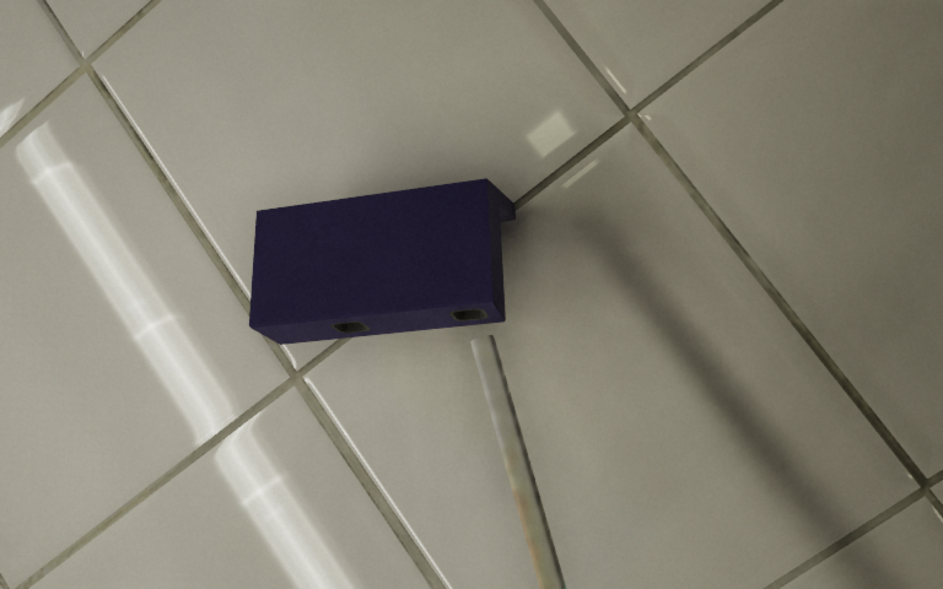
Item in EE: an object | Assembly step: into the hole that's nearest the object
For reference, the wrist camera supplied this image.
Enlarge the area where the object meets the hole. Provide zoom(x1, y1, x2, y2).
zoom(370, 270, 560, 460)
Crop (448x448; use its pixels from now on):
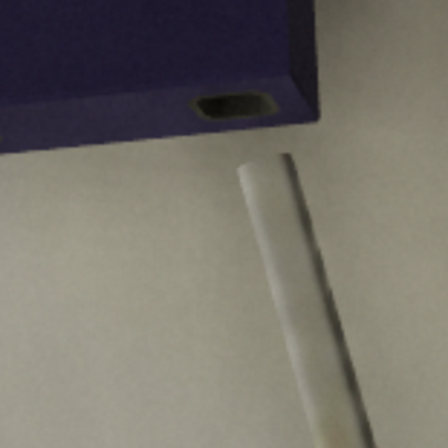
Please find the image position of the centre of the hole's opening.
(234, 106)
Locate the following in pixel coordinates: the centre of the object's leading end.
(266, 167)
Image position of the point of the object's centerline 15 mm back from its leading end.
(312, 329)
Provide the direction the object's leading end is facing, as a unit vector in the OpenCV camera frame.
[-0.25, -0.88, 0.41]
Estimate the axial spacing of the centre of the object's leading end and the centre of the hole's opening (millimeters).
5
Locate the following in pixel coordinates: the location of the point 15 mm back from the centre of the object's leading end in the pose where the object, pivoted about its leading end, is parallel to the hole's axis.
(273, 339)
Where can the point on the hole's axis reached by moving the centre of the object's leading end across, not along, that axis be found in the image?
(236, 162)
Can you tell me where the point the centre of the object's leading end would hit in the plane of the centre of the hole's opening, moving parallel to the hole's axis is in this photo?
(264, 111)
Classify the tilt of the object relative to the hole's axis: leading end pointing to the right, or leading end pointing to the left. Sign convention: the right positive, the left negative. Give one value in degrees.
-13
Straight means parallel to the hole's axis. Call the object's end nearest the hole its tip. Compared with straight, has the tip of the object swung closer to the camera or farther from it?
farther
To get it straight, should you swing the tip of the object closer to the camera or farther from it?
closer
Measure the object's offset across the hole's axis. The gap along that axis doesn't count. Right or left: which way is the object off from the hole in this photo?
It's off to the right.
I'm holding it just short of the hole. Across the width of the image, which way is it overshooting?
To the right.
